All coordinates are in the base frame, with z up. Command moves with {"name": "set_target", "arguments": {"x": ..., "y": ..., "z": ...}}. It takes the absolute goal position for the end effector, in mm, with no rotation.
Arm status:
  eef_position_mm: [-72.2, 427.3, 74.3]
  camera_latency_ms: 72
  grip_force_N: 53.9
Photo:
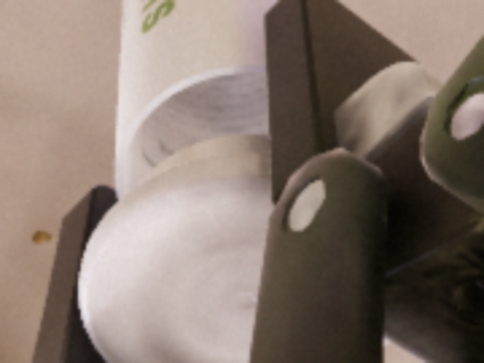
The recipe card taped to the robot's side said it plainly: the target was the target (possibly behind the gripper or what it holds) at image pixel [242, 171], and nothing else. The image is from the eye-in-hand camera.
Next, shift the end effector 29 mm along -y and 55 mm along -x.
{"name": "set_target", "arguments": {"x": -127.2, "y": 398.3, "z": 74.3}}
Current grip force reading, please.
53.9 N
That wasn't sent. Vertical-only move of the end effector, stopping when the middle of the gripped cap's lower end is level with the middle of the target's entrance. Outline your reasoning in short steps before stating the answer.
Now at [-72.2, 427.3, 74.3]
Move by [0.0, 0.0, -6.4]
x: -72.2 + 0.0 = -72.2
y: 427.3 + 0.0 = 427.3
z: 74.3 - 6.4 = 67.9
Answer: {"name": "set_target", "arguments": {"x": -72.2, "y": 427.3, "z": 67.9}}
